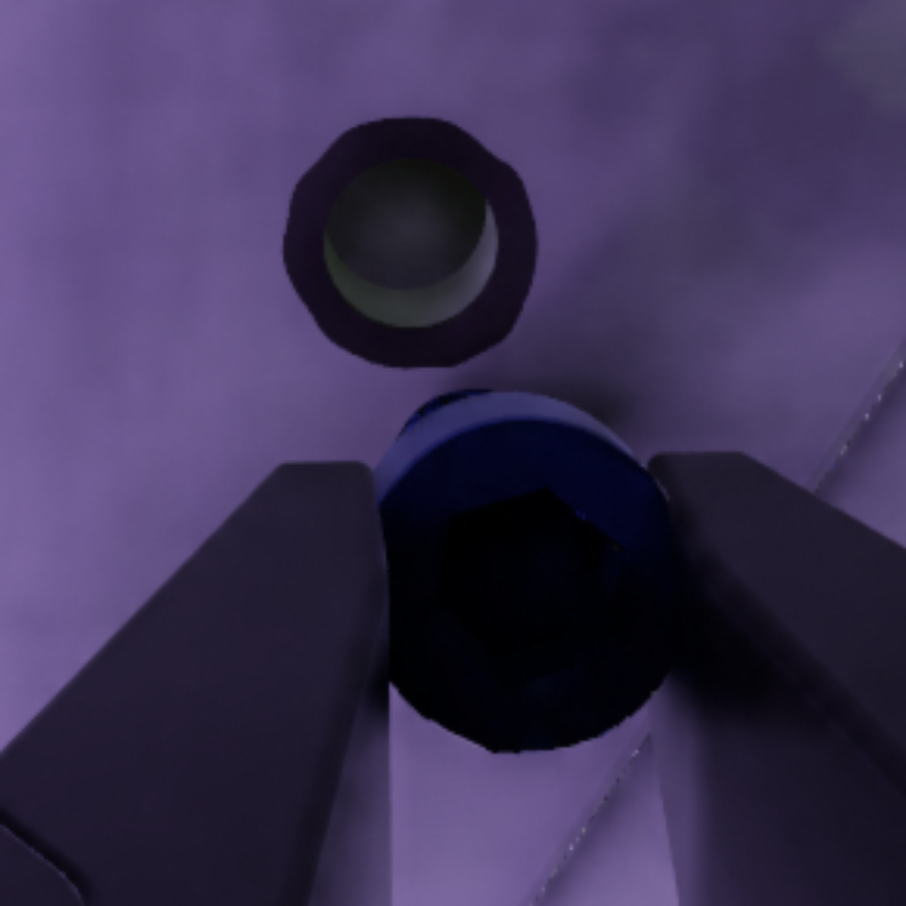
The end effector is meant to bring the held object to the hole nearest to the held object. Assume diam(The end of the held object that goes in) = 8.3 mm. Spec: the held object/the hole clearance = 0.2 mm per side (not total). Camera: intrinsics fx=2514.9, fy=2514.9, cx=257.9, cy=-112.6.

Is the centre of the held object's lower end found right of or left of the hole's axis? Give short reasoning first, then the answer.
Leading end at (471, 471), hole at (410, 244)
Gap along the axis ≈ 1.8 mm
Pushed straight in, it lands at (469, 461)
Its miss has a component of 59.3 px right
Scale that way ≈ 19.86 px/mm
Offset = 59.3 / 19.86 = 3.0 mm
Final answer: Right
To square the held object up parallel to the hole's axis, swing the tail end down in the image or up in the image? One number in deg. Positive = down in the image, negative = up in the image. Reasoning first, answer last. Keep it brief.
Leading end at (471, 471)
20 mm back along its center line: (508, 546)
If it were straight, that would be at (499, 607)
The difference has a component of 59.9 px up in the image
At about 23.49 px/mm, that's 59.9 / 23.49 = 2.6 mm
Its tail end leans asin(2.6 / 20) = 7° that way, so its leading end points down in the image
Final answer: 7
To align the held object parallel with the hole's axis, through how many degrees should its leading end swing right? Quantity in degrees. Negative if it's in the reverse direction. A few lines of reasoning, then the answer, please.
Leading end at (471, 471)
20 mm back along its center line: (508, 546)
If it were straight, that would be at (499, 607)
The difference has a component of 8.0 px right
At about 23.92 px/mm, that's 8.0 / 23.92 = 0.3 mm
Its tail end leans asin(0.3 / 20) = 1° that way, so its leading end points left
Final answer: 1
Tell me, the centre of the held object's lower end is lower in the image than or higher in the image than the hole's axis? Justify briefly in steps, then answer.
Leading end at (471, 471), hole at (410, 244)
Gap along the axis ≈ 1.8 mm
Pushed straight in, it lands at (469, 461)
Its miss has a component of 216.7 px down in the image
Scale that way ≈ 19.61 px/mm
Offset = 216.7 / 19.61 = 11.1 mm
Final answer: Lower
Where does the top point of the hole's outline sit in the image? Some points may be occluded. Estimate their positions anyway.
(411, 157)
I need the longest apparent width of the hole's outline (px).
175 px
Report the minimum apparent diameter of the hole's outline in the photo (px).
172 px
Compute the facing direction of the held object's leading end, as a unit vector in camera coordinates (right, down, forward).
[0.01, 0.07, 1.00]
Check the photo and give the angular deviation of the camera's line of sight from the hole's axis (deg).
11 deg
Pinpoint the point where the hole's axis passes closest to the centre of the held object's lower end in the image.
(412, 251)
